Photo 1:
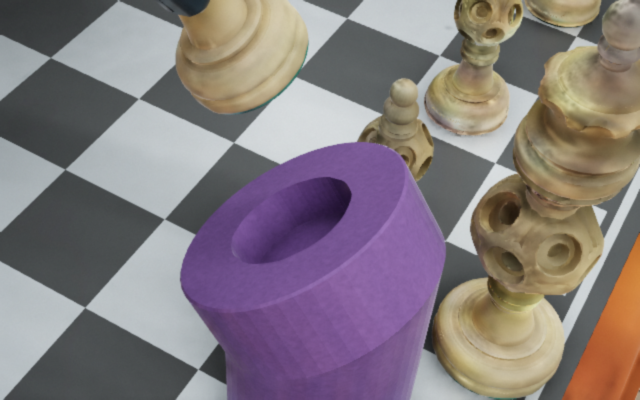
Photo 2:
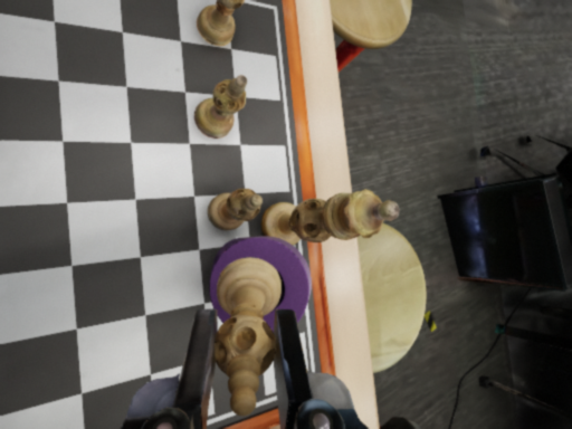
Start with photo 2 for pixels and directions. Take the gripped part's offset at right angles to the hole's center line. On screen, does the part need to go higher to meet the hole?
No
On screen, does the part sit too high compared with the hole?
Yes
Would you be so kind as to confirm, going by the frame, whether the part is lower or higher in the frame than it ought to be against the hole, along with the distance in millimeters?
Higher, 10.2 mm
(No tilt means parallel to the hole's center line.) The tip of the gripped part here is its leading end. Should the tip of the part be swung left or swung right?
It should be swung right.
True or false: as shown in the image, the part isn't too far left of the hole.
True
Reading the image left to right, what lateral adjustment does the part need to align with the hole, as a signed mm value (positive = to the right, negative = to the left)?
-4.5 mm
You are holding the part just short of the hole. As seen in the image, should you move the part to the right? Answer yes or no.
No
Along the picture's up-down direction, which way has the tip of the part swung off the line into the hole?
Upward
